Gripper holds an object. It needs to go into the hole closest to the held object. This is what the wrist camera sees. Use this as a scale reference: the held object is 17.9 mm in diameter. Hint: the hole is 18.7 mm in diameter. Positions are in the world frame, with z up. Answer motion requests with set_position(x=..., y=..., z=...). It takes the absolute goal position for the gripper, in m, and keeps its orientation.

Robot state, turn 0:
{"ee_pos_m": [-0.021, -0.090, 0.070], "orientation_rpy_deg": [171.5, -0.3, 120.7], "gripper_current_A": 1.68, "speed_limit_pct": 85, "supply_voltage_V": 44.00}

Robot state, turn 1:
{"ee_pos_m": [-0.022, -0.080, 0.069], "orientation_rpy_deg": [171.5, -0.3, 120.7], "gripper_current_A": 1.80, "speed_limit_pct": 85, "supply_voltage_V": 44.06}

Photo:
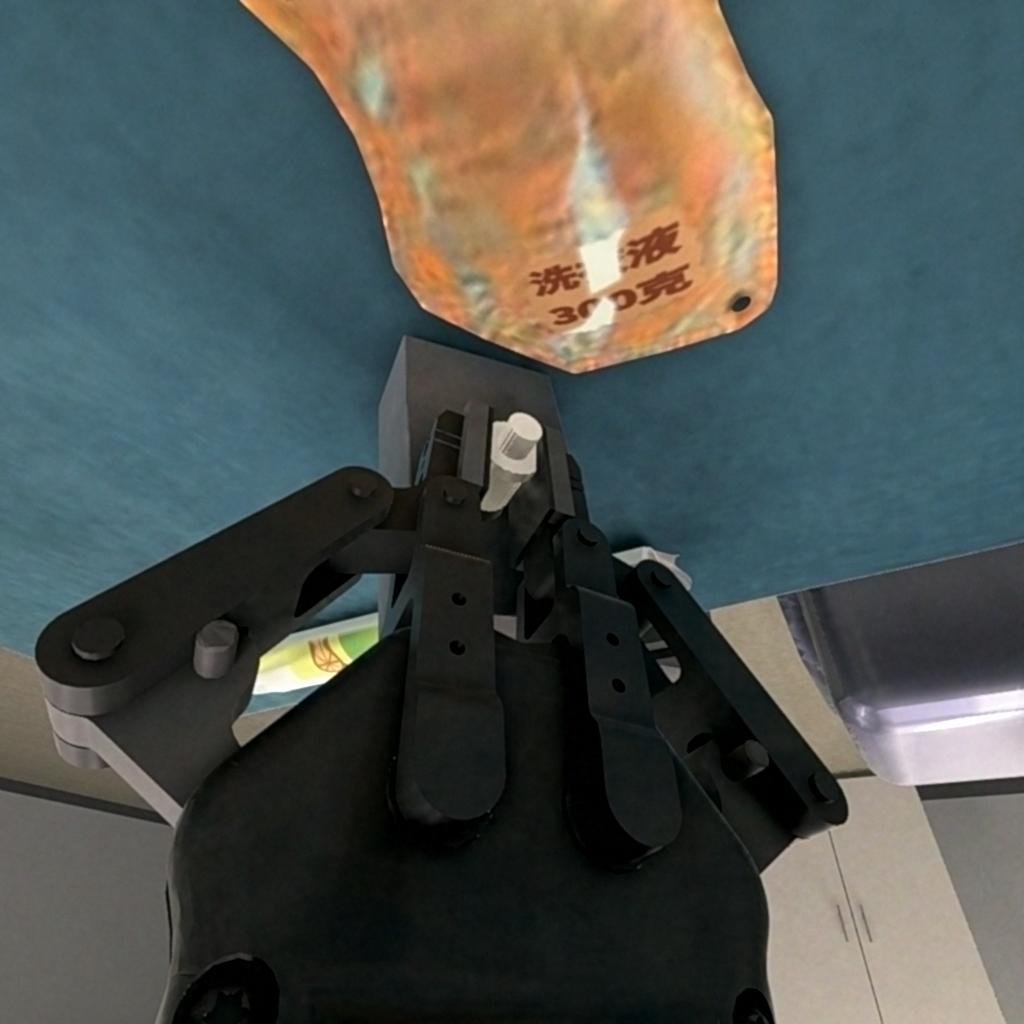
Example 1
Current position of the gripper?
[-0.022, -0.080, 0.069]
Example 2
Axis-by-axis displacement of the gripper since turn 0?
[-0.001, 0.010, -0.001]
